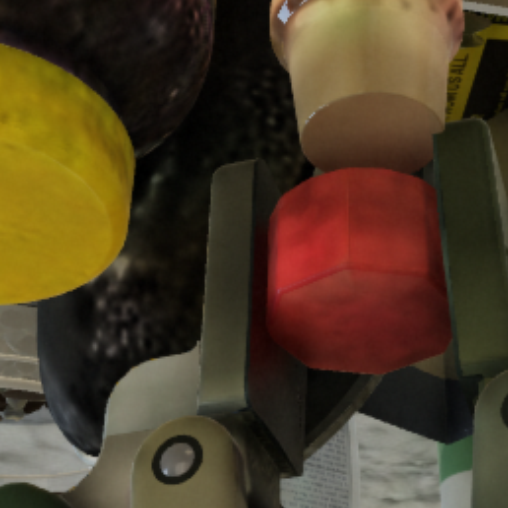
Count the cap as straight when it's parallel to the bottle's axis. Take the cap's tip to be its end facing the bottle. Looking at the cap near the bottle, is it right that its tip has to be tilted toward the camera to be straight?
Yes

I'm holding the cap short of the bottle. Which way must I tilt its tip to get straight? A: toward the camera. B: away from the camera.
A

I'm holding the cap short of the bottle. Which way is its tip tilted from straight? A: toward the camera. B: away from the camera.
B

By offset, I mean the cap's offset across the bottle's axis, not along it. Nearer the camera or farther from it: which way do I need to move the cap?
Nearer the camera.

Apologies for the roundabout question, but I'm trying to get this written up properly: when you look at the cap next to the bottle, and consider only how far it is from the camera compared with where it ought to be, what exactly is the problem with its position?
It's too far from the camera

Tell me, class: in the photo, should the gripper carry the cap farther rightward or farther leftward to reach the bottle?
It should carry it farther rightward.
